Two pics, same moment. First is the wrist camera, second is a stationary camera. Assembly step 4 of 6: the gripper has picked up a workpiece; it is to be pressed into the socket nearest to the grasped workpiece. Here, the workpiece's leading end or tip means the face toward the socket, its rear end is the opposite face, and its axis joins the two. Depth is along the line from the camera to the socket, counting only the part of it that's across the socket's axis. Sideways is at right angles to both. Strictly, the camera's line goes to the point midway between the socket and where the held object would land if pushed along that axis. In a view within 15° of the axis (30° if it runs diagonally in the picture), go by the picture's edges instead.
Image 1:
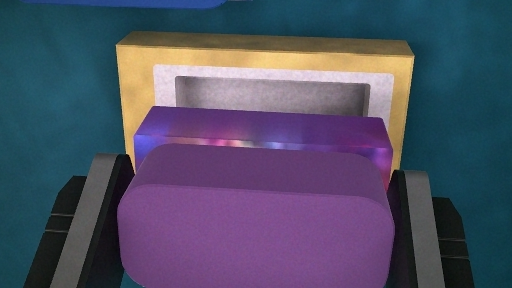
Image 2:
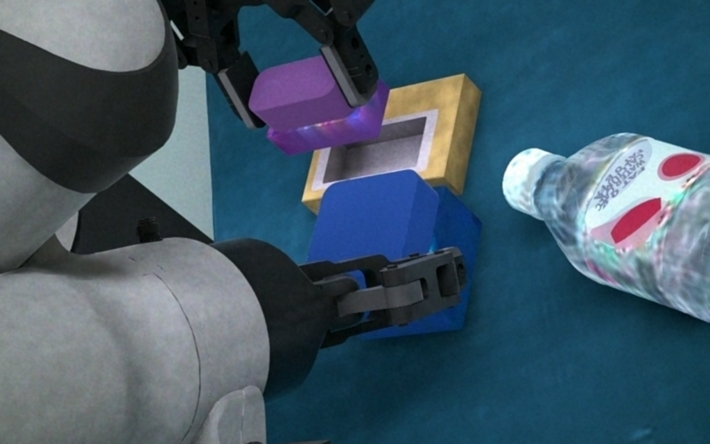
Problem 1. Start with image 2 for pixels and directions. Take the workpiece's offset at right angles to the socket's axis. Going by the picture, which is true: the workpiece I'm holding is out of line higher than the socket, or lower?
lower
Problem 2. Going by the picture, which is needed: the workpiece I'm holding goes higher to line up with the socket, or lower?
higher
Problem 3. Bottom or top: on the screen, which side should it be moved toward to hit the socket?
top
